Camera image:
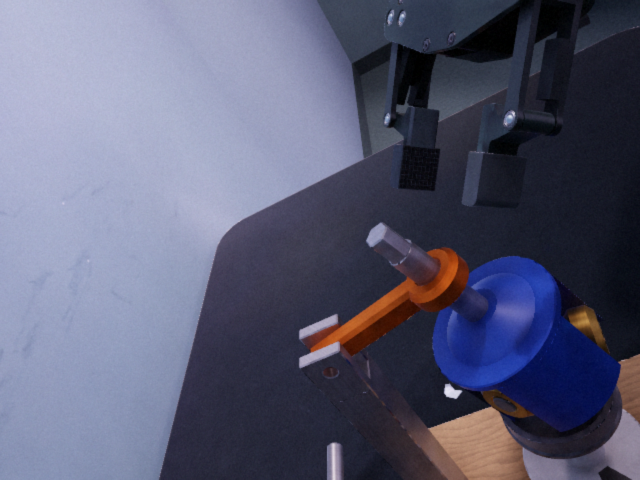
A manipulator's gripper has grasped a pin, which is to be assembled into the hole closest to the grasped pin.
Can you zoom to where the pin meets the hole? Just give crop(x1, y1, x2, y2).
crop(240, 310, 410, 480)
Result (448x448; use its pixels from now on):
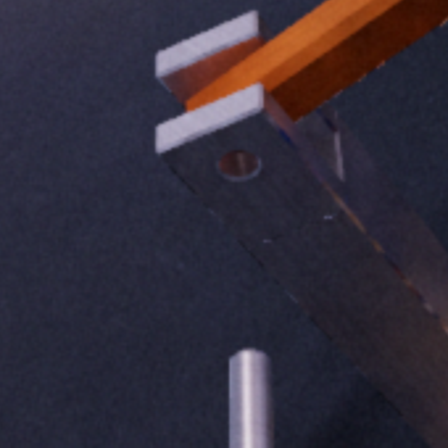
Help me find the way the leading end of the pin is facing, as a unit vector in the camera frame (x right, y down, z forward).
[0.01, -0.67, 0.74]
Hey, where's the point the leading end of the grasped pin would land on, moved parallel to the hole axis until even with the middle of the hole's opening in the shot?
(241, 162)
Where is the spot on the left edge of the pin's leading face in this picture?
(229, 356)
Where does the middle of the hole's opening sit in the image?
(238, 165)
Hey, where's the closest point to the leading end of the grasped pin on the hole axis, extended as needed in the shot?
(247, 358)
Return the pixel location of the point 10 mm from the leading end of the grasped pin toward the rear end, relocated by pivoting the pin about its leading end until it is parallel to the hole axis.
(253, 421)
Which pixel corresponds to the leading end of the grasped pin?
(250, 355)
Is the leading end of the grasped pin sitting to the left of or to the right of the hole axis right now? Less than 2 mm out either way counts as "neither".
neither
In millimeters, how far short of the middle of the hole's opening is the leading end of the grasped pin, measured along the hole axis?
35.1 mm
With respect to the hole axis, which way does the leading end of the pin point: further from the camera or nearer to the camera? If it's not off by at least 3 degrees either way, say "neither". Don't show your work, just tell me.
Nearer
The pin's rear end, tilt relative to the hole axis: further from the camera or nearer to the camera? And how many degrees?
Further, 5 degrees
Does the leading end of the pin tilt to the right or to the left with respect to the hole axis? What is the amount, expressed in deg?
Right, 2 degrees
